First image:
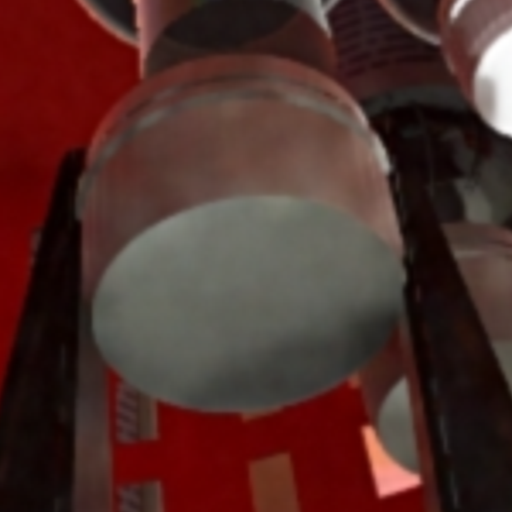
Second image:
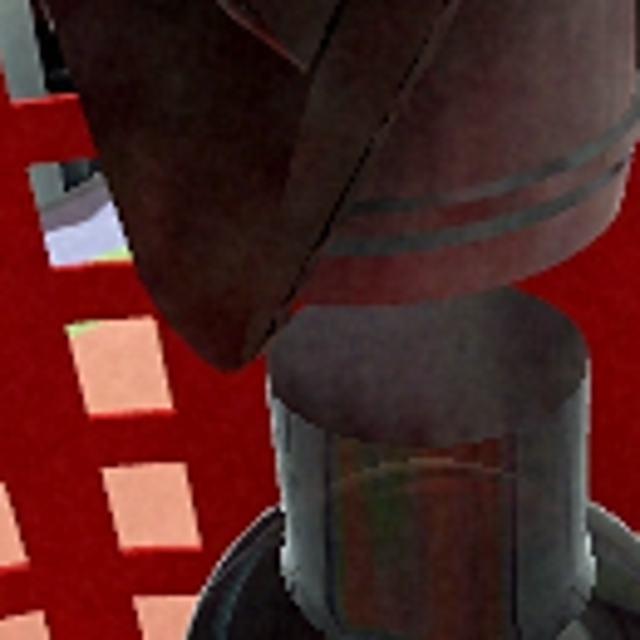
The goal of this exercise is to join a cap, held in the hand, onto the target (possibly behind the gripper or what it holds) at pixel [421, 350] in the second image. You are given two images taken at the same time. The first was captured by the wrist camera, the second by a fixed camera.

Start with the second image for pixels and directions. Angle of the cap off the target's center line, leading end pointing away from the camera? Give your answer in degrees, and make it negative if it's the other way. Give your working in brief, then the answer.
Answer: If it were straight, the cap would be seen about 65° from end-on
It's seen about 64° from end-on
Its back end leans 65 - 64 = 1° nearer to the camera, so its leading end points further from the camera
Answer: 1

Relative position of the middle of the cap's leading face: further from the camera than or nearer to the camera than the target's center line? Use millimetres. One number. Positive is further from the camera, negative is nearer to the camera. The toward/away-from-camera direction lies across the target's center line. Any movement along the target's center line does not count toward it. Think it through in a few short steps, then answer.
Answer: The second image: leading end at [379, 192], target at [421, 350]
The first image: leading end at [230, 163], target at [240, 75]
Let g be the gap along the axis, d the offset away from the second image's camera, and s the offset to the right in the second image
s ≈ -2.0 mm
In the second image it looks 9.5 mm out along the axis: 0.84 g + 0.54 d + 0.01 s = 9.5
In the first image it looks 7.8 mm out along the axis: 0.67 g - 0.5 d + 0.55 s = 7.8
Solving: g = 12.2 mm, d = -1.4 mm
Answer: -1.4

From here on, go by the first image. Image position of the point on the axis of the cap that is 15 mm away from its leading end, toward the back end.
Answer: [247, 297]

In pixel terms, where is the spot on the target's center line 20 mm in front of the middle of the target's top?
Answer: [265, 228]

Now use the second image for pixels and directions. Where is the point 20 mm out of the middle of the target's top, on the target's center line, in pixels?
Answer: [405, 59]

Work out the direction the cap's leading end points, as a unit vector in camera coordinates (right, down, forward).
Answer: [0.16, 0.88, 0.45]

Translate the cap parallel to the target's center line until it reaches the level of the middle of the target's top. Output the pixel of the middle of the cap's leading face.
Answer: [391, 362]

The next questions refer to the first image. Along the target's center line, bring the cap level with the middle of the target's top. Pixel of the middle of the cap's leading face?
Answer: [217, 75]
